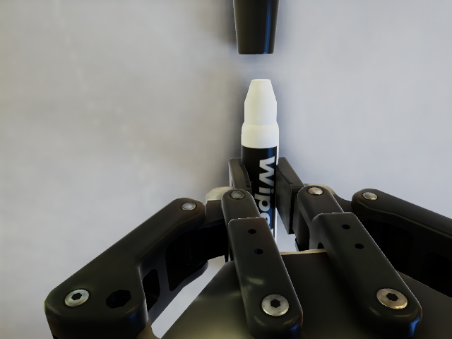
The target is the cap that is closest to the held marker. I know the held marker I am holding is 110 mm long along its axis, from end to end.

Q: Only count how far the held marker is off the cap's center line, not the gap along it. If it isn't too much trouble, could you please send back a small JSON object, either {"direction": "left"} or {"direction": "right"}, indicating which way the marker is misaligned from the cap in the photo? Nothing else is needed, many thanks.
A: {"direction": "right"}
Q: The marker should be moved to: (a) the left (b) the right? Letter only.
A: a
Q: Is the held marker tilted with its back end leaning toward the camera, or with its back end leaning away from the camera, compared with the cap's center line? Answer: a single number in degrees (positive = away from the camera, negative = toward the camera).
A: -1.6
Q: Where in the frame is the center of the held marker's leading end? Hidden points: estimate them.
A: (260, 79)
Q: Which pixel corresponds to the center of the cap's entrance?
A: (255, 52)
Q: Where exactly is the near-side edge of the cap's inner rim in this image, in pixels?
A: (255, 53)
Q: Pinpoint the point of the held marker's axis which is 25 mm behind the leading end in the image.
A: (259, 135)
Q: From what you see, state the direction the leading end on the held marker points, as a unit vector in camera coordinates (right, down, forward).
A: [-0.02, -0.95, -0.32]
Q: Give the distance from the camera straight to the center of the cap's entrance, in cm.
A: 15.2 cm
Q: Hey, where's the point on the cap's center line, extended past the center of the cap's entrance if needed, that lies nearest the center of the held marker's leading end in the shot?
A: (255, 80)
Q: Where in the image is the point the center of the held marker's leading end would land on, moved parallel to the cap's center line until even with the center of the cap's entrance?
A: (261, 52)
